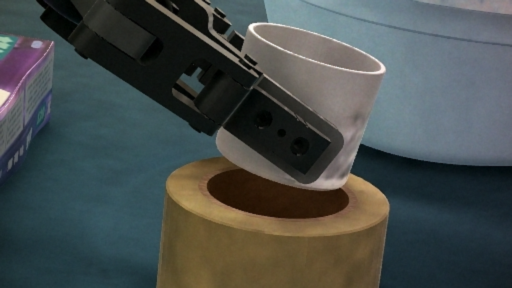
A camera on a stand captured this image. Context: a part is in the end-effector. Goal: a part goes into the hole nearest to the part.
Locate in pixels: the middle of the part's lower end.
(279, 165)
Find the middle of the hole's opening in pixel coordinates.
(277, 192)
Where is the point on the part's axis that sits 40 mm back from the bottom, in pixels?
(313, 59)
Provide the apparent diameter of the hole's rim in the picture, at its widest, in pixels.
143 px
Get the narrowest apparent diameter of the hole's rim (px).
49 px
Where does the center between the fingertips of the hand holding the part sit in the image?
(300, 129)
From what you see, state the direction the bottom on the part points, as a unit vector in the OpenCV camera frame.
[-0.29, 0.92, 0.25]
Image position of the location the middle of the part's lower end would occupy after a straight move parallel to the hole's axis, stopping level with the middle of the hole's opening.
(276, 187)
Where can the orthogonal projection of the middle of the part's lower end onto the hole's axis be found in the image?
(280, 170)
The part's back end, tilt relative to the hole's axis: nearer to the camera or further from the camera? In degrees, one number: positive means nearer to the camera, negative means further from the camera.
-4
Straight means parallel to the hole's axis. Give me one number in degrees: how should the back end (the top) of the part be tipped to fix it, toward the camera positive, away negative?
+4°
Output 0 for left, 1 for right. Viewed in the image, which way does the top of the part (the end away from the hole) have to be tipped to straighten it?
0
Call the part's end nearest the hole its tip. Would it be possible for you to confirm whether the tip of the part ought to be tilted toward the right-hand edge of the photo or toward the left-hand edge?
It ought to be tilted toward the right-hand edge.
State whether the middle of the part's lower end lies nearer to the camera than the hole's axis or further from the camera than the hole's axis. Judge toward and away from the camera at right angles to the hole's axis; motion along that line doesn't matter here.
further
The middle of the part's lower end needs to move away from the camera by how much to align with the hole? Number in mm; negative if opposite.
-5
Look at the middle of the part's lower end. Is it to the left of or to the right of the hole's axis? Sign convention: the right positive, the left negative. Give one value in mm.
-1
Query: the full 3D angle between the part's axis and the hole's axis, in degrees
12 deg
